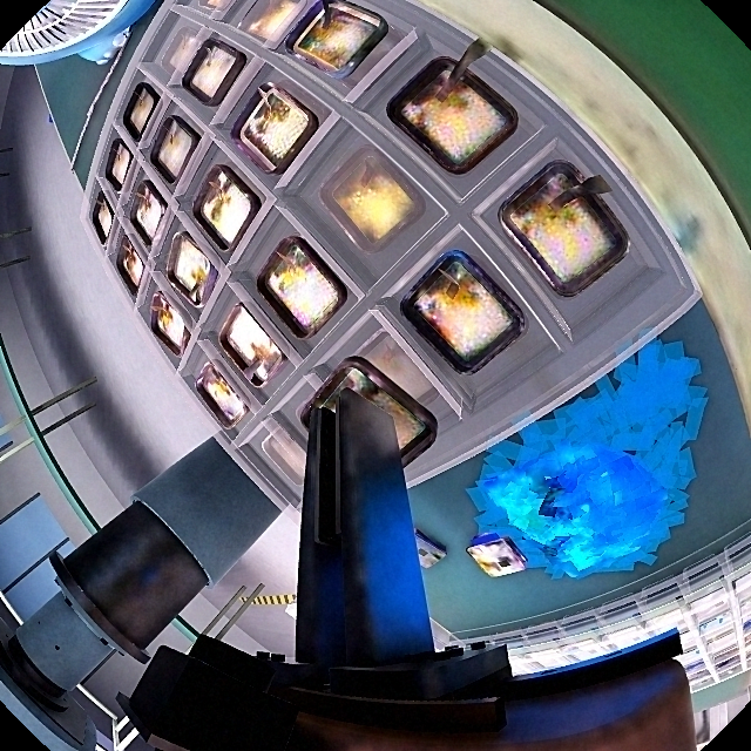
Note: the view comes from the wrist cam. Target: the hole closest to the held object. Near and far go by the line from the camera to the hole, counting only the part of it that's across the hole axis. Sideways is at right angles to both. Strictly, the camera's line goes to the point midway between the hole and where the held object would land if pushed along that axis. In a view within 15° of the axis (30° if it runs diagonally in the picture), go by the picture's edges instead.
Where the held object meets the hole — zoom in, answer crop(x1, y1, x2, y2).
crop(220, 170, 570, 520)
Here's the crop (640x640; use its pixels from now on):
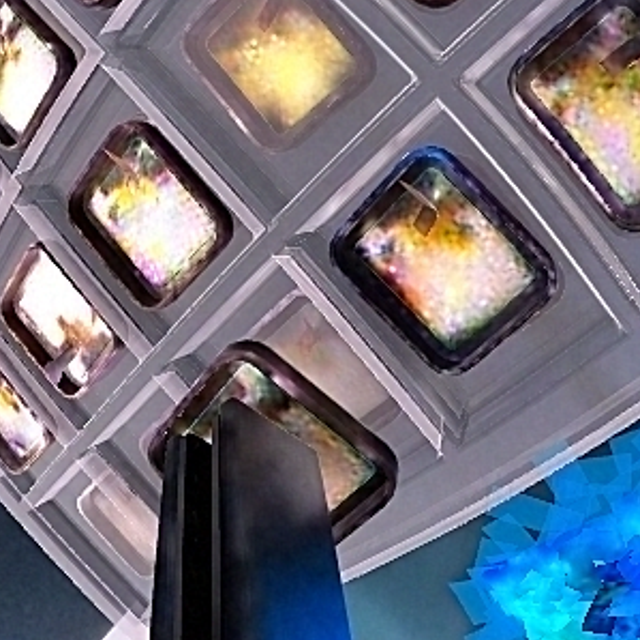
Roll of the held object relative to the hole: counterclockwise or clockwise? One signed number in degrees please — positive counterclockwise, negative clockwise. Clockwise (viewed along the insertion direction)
+7
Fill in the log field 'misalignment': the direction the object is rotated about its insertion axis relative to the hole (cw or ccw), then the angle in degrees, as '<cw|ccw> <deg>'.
ccw 7
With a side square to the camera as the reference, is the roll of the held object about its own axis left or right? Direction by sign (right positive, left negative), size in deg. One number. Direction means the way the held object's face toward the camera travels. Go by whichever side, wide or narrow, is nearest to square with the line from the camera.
+16
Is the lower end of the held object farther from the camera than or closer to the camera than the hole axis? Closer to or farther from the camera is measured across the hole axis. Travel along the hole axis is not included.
Closer
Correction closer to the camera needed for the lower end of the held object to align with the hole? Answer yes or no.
No
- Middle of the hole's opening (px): (293, 409)
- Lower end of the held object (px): (276, 451)
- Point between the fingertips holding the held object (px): (243, 449)
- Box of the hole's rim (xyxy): [160, 253, 444, 536]
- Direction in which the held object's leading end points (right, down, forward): [0.24, -0.42, 0.87]
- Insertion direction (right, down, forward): [0.40, -0.39, 0.83]
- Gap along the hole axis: 27 mm
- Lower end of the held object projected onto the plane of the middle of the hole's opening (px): (320, 398)
